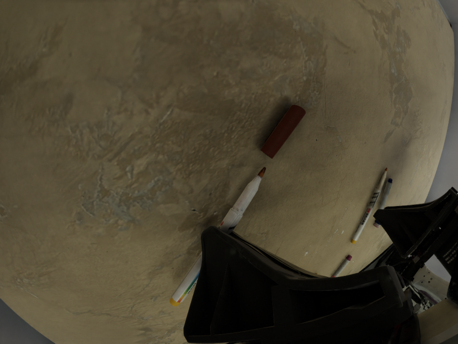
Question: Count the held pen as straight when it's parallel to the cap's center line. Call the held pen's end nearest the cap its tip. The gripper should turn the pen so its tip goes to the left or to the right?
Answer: So the tip goes to the right.
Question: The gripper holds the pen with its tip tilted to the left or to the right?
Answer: The tip is tilted to the left.
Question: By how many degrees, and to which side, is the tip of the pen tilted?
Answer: 5° to the left
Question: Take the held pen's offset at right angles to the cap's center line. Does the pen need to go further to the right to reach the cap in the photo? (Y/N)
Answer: N
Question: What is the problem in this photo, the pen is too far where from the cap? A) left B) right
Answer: B
